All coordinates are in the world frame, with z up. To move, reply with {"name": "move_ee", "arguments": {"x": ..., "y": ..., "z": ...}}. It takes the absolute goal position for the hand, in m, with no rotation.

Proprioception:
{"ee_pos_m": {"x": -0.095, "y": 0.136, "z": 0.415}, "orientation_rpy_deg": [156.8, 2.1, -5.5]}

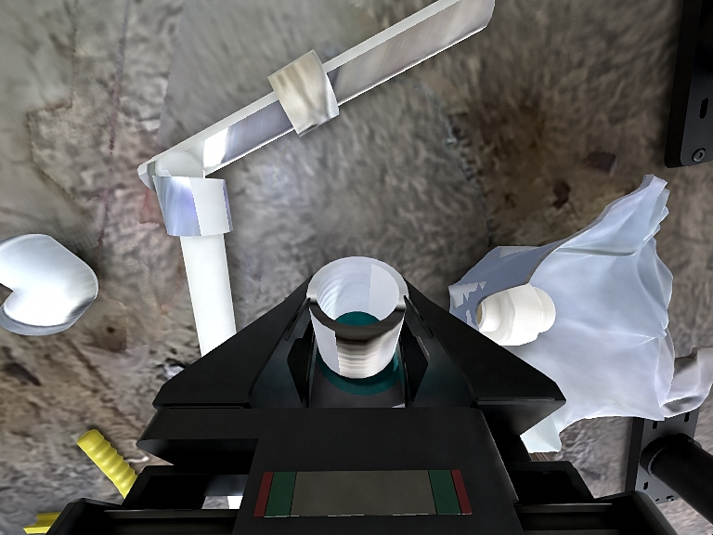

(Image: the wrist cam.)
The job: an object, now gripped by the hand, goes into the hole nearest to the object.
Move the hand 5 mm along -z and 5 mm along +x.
{"name": "move_ee", "arguments": {"x": -0.090, "y": 0.136, "z": 0.410}}
